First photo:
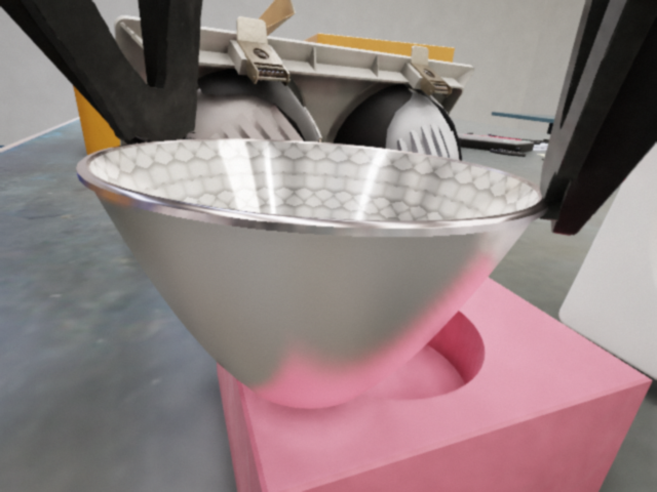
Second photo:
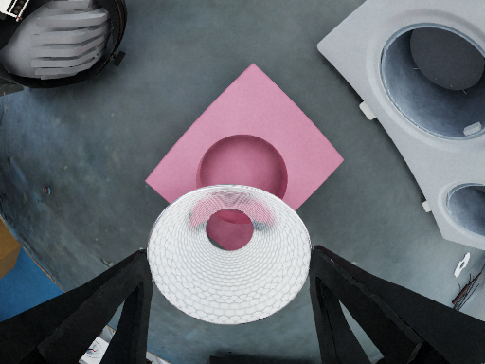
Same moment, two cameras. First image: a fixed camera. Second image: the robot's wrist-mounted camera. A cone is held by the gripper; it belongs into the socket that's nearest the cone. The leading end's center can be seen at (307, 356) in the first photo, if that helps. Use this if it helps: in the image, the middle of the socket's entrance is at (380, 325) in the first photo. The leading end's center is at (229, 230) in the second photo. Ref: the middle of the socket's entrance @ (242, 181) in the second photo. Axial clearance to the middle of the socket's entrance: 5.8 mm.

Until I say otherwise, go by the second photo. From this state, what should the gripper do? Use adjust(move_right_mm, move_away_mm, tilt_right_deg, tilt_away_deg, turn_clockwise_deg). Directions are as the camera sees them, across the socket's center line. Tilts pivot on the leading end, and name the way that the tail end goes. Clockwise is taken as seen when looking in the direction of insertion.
adjust(10.1, -27.4, 0, 2, 0)
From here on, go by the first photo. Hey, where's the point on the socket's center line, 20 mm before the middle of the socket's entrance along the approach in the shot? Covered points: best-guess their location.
(390, 259)
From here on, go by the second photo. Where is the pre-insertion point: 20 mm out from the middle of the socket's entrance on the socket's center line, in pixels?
(244, 190)
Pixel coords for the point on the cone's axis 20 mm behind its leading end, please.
(229, 245)
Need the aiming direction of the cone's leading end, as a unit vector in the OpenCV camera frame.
[-0.05, -0.20, 0.98]
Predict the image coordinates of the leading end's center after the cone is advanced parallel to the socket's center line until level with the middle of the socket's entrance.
(229, 226)
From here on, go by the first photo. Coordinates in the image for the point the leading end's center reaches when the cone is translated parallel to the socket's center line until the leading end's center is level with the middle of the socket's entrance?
(306, 378)
